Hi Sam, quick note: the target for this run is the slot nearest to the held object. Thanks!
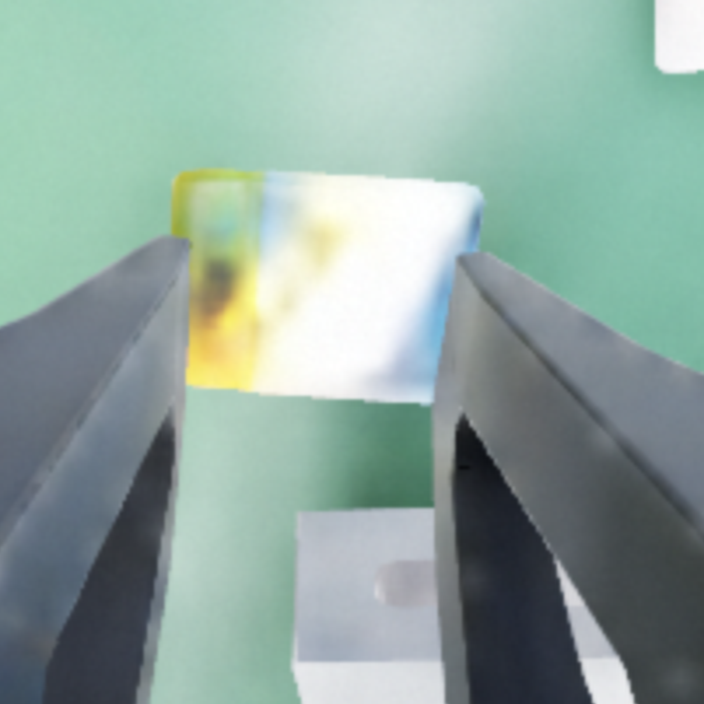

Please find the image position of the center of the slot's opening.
(501, 581)

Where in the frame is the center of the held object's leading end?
(308, 390)

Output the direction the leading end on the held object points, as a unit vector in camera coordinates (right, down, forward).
[-0.03, 0.75, 0.66]

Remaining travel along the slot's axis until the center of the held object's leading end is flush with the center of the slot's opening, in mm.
33.7 mm

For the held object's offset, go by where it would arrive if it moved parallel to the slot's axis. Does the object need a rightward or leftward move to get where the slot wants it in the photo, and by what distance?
Rightward, 15.9 mm

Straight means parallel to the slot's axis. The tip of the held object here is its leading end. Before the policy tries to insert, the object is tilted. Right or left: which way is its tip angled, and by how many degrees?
Left, 10 degrees

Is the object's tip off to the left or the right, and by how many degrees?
The left, 10°

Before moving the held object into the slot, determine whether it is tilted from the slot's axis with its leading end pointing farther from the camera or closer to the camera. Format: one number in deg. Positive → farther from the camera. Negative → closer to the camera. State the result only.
-11

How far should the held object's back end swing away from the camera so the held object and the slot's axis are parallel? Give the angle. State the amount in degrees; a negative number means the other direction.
-11

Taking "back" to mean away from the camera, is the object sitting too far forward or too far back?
too far back

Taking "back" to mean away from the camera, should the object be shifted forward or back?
forward

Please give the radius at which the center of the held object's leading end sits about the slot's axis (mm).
16.0
